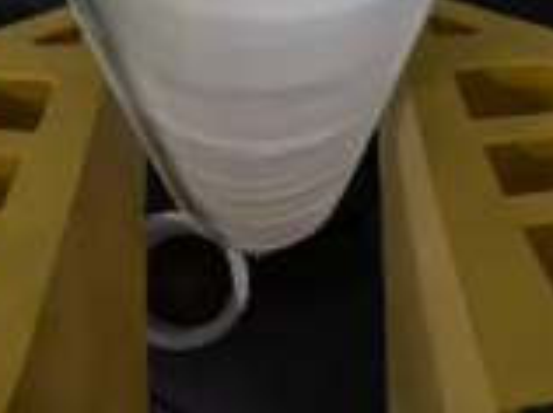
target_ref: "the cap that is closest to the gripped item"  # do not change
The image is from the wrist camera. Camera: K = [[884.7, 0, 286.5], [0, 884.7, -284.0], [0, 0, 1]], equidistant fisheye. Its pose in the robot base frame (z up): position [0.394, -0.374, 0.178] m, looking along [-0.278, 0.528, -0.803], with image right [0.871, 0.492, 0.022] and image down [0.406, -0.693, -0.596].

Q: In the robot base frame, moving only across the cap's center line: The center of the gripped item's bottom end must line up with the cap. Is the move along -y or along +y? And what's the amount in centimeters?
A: -y, 1.74 cm
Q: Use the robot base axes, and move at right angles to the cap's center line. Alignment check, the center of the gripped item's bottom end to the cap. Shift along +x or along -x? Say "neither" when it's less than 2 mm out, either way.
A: -x
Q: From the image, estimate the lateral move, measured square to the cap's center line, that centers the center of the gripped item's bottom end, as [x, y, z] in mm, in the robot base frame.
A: [-4.9, -17.4, 0.0]
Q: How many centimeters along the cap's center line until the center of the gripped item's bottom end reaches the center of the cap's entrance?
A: Hard to tell when looking along the axis: about 0.00 to 0.90 cm. A look from the side would settle it.
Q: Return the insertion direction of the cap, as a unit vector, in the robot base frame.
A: [0.00, 0.00, -1.00]
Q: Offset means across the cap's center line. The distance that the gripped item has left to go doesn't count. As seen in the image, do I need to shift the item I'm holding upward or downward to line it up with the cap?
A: downward
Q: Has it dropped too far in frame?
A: No
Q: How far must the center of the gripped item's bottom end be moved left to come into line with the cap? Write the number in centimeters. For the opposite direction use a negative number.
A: 1.28
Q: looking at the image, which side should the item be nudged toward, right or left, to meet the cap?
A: left
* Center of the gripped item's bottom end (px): x=255, y=206
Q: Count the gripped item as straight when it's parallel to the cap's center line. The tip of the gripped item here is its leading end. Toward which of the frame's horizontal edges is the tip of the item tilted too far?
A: Toward the bottom edge
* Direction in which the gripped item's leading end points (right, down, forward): [-0.03, 0.72, 0.70]
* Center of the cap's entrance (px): x=175, y=280
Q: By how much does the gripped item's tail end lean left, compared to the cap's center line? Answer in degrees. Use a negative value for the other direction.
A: -0.6
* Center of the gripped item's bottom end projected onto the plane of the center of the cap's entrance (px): x=255, y=209
